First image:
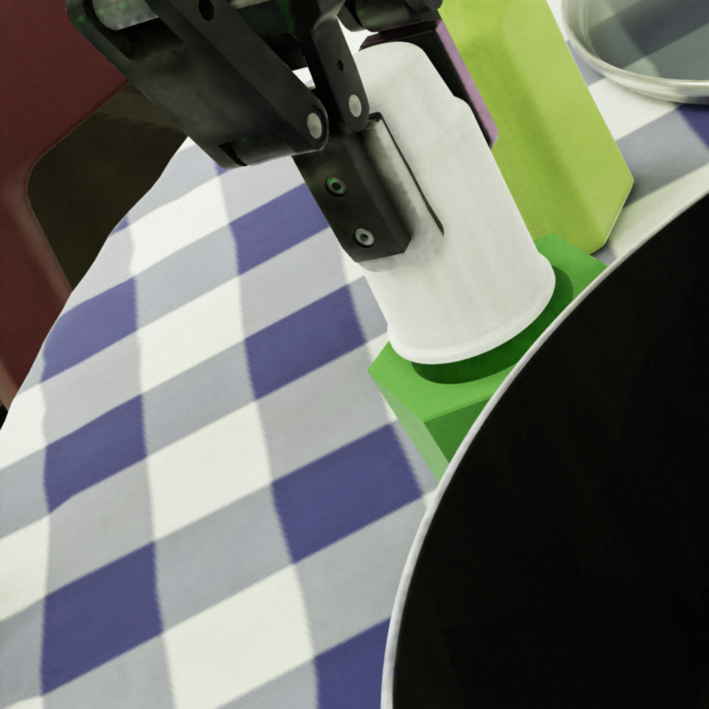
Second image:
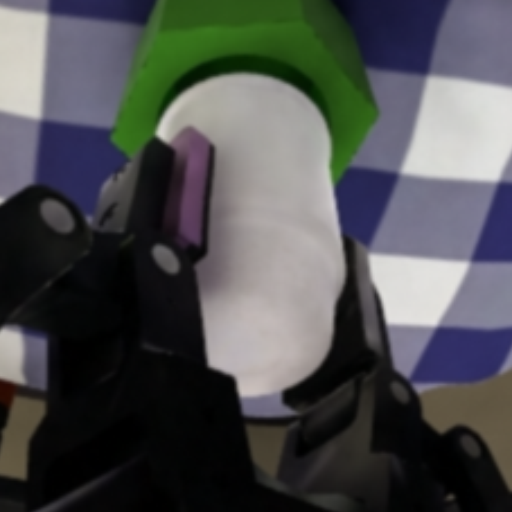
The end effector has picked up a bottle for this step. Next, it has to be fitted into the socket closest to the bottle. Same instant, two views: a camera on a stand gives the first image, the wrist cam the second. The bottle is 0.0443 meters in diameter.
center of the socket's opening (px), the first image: (490, 322)
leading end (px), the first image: (472, 308)
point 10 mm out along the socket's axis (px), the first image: (473, 292)
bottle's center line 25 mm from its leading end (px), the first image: (434, 227)
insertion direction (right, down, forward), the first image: [0.46, 0.73, 0.50]
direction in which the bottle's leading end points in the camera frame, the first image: [0.40, 0.77, 0.50]
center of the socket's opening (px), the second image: (243, 130)
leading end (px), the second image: (242, 150)
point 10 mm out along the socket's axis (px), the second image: (244, 152)
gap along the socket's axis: 6 mm
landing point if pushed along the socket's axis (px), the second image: (242, 137)
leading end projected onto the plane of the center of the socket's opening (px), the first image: (482, 326)
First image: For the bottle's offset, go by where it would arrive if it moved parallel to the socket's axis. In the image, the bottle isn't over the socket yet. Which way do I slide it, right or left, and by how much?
Right, 2 mm
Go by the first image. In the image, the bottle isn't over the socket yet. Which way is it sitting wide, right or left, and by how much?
Left, 2 mm
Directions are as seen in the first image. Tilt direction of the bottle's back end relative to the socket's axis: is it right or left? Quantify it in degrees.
4° right
